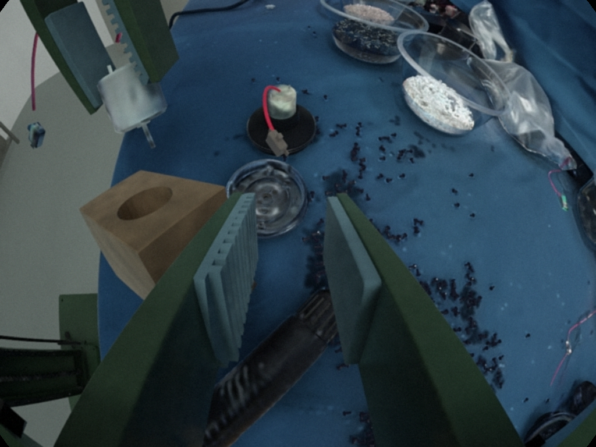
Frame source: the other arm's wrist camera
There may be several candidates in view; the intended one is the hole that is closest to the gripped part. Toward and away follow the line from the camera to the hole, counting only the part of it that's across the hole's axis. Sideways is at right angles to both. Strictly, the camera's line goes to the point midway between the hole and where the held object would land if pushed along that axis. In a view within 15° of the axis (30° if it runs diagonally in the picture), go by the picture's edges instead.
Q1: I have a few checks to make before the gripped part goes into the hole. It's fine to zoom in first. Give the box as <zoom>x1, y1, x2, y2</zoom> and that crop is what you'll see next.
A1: <zoom>0, 0, 340, 340</zoom>
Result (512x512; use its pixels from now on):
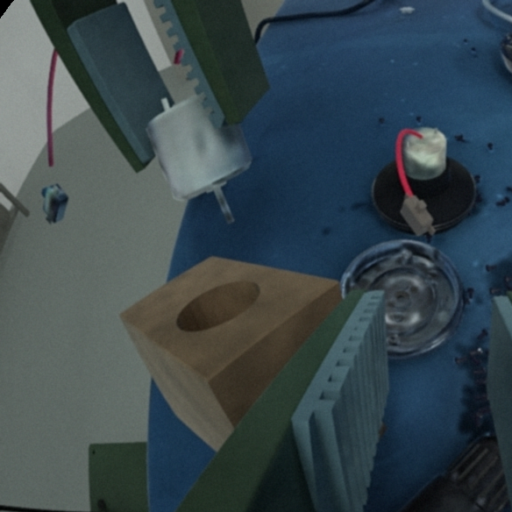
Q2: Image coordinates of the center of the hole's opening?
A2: [217, 304]
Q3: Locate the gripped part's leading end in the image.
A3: [231, 222]
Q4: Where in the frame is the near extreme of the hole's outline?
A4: [222, 324]
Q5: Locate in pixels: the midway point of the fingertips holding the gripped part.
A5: [199, 124]
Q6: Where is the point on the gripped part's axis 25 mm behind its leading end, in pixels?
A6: [198, 141]
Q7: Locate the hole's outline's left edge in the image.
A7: [175, 322]
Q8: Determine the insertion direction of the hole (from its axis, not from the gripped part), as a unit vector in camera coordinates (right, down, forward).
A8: [0.05, 0.81, 0.59]
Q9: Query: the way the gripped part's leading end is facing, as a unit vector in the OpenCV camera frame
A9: [0.17, 0.75, 0.64]
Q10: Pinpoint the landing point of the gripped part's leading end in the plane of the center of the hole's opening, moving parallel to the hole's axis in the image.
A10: [248, 280]
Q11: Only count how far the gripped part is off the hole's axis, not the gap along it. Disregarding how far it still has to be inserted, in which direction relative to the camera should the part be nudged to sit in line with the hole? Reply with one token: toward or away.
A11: toward
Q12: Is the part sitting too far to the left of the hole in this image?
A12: No
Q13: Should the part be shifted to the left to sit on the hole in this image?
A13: Yes
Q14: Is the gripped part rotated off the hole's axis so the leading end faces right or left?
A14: Right
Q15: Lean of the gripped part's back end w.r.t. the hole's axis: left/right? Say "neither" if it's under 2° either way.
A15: Left
